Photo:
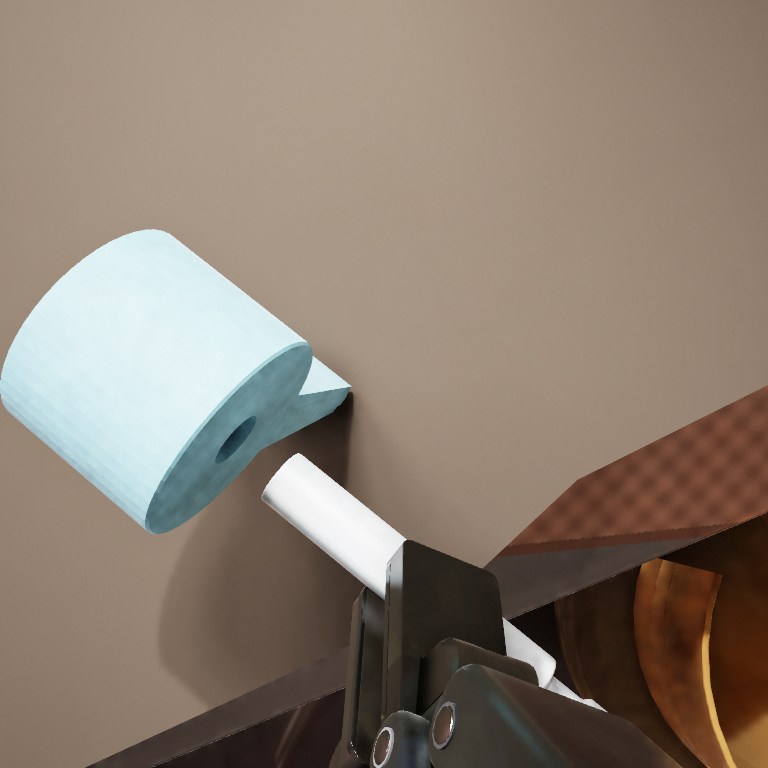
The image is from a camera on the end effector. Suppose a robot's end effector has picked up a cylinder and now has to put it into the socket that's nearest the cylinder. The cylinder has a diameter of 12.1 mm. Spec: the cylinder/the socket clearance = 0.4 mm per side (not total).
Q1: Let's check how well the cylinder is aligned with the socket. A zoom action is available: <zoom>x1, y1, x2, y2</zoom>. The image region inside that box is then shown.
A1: <zoom>150, 380, 390, 620</zoom>
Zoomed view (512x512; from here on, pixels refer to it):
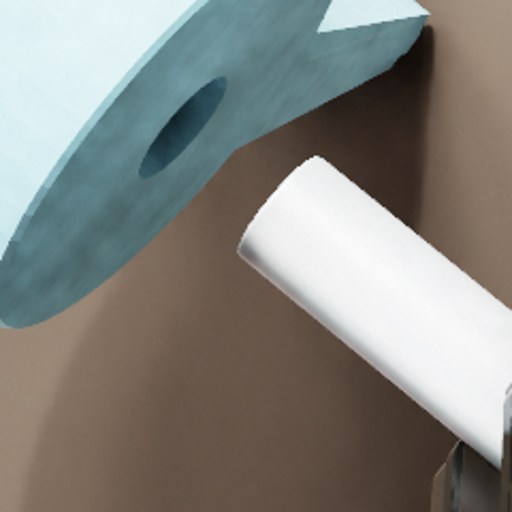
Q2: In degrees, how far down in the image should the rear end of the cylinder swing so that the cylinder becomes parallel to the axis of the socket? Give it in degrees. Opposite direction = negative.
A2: 0
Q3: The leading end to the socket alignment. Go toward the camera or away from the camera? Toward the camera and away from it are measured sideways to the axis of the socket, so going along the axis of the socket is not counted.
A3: Away
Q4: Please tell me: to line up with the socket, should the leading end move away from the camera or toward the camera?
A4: Away
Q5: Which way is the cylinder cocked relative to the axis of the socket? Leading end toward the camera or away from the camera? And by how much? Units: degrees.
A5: 0°
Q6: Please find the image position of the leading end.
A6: [277, 203]
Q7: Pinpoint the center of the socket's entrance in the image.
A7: [183, 127]
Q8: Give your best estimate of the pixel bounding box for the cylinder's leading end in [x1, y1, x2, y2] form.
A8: [235, 154, 318, 253]
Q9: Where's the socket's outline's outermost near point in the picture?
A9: [171, 117]
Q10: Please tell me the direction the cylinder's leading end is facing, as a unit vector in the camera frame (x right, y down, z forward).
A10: [-0.78, -0.61, 0.14]
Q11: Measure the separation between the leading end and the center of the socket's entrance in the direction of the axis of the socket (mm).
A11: 12.8
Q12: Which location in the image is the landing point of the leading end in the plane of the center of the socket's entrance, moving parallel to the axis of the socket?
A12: [177, 121]
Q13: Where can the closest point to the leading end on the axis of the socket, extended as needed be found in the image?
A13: [281, 208]
